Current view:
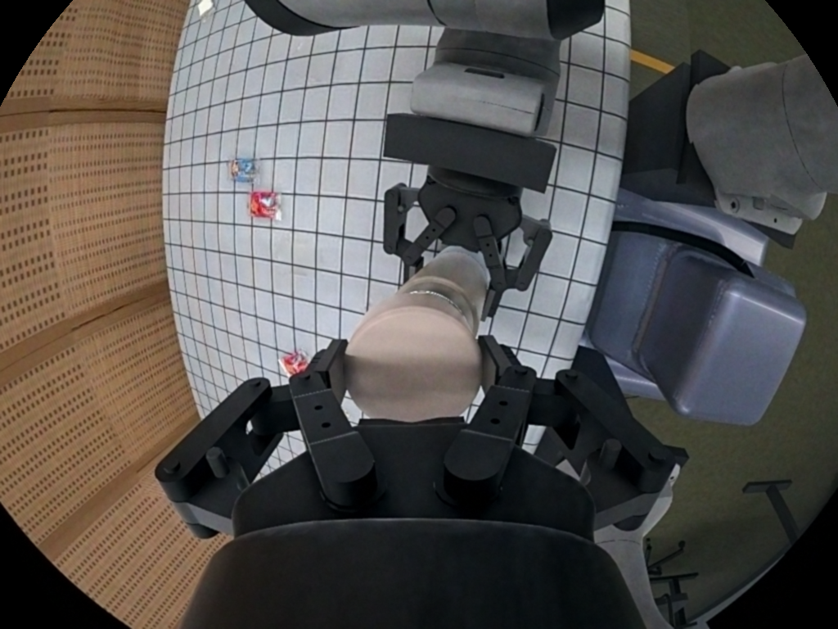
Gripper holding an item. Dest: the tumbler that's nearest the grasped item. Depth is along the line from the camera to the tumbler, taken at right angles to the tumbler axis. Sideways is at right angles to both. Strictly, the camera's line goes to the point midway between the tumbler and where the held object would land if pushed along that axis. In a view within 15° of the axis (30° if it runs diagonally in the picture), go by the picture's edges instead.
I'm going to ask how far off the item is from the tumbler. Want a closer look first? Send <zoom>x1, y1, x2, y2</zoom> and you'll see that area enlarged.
<zoom>340, 190, 550, 400</zoom>
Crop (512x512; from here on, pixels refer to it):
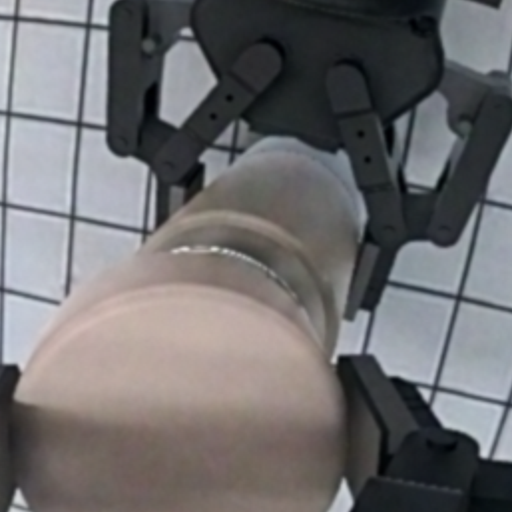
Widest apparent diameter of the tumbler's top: 218 px
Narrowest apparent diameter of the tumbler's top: 192 px
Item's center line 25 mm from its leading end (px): (179,454)
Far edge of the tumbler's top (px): (161,428)
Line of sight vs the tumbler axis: 28 degrees
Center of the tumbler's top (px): (208,350)
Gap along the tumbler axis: 38.4 mm
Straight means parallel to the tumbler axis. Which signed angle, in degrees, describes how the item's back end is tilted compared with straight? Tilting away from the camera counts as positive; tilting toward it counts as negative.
-11°
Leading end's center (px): (178,398)
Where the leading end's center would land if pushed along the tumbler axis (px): (220,328)
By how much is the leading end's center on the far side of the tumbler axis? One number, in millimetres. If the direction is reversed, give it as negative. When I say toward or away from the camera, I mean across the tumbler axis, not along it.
-7.2
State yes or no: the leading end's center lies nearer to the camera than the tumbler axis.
Yes
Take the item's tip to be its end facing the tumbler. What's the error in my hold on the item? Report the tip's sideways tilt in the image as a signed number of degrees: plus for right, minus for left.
-12°
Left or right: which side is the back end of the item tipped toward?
Right
